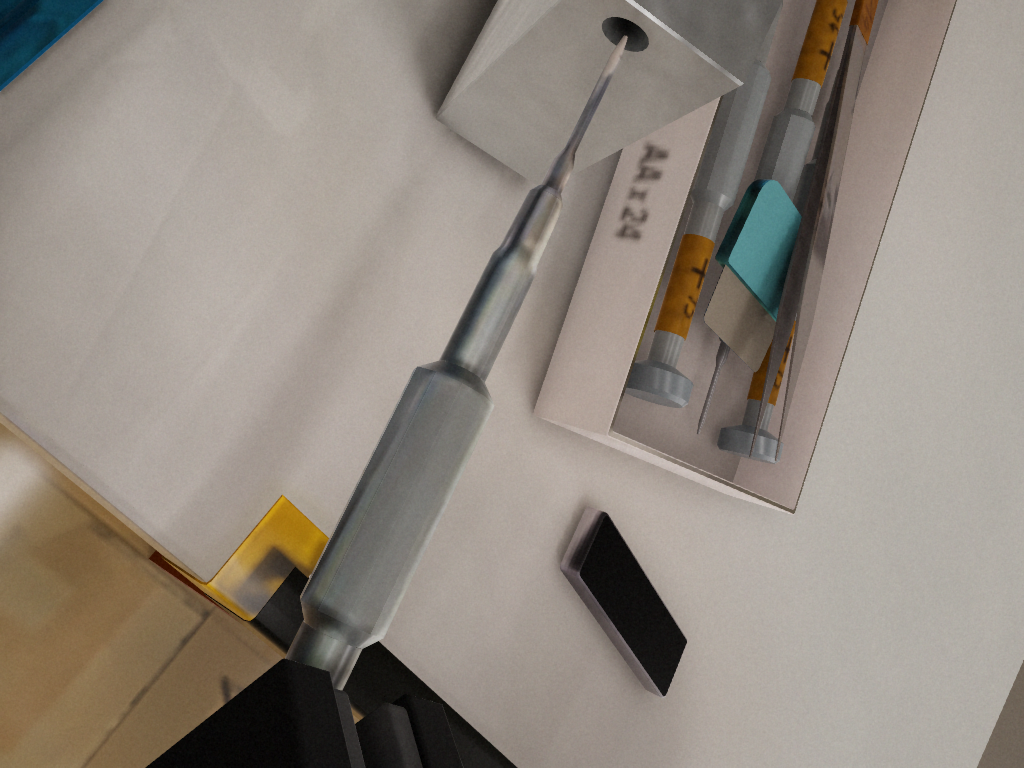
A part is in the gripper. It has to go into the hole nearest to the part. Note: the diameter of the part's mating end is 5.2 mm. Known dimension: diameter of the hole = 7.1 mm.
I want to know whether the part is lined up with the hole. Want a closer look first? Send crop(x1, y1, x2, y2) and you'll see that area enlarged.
crop(470, 0, 770, 300)
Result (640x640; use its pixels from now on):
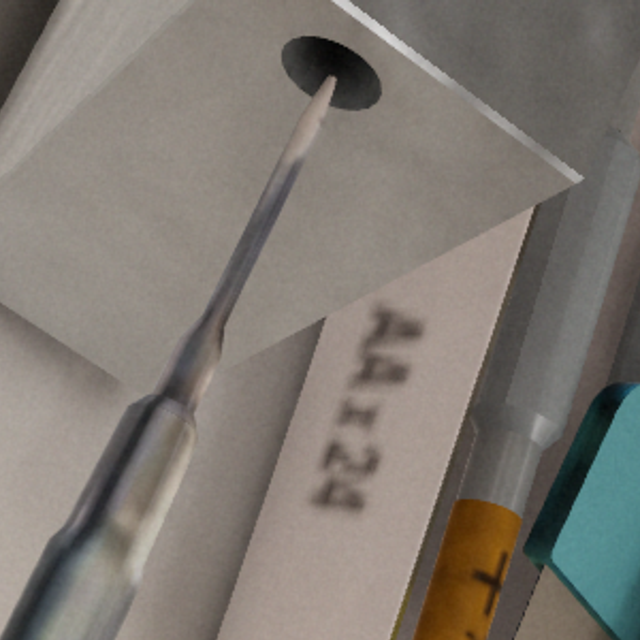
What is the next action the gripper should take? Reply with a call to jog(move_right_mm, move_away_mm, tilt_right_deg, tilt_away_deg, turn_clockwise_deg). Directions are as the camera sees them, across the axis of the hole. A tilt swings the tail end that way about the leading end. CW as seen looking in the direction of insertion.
jog(-0.2, 1.8, 0, 0, 0)
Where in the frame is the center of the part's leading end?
(332, 78)
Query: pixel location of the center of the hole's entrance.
(331, 74)
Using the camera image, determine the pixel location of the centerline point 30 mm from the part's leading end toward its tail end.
(138, 473)
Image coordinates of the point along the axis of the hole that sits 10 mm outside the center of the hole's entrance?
(268, 199)
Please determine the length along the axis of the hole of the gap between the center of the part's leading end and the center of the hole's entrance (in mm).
1.4 mm
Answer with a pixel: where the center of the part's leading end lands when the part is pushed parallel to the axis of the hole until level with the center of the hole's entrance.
(340, 61)
